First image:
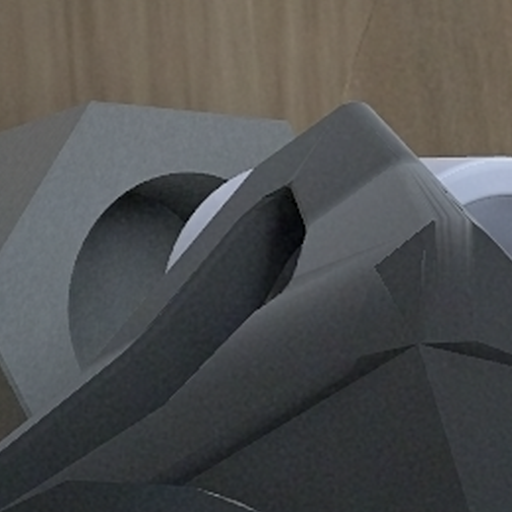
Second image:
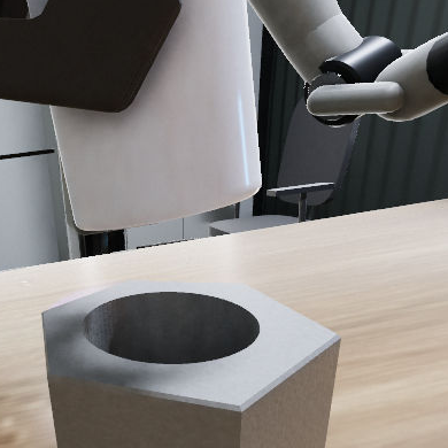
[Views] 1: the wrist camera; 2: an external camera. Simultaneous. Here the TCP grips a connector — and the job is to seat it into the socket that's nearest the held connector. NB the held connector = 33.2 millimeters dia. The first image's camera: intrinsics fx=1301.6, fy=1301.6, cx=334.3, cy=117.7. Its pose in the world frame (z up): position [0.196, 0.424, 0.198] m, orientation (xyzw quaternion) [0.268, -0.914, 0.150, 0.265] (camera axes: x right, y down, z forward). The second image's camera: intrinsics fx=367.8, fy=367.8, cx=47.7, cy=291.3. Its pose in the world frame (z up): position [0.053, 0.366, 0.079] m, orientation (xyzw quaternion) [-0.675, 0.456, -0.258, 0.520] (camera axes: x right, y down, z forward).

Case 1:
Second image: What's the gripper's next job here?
Tilt the connector's back end 7° right and 2° towards the camera, pivoting on its leading end. Then push it straight in.
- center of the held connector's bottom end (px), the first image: [288, 302]
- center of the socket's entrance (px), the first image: [193, 305]
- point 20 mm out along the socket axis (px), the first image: [273, 302]
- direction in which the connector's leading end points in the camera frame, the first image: [-0.50, 0.04, 0.87]
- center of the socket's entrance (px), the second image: [164, 320]
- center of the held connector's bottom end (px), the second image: [162, 211]
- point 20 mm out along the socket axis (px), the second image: [162, 226]
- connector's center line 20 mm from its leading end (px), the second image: [144, 99]
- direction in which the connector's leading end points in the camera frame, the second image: [0.23, 0.94, 0.25]
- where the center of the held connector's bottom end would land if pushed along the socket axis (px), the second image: [164, 321]
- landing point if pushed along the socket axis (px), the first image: [194, 305]

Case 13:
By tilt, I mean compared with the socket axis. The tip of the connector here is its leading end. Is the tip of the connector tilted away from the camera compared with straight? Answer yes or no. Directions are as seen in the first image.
yes

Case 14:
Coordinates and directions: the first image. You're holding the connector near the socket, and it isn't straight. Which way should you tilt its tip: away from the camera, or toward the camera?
toward
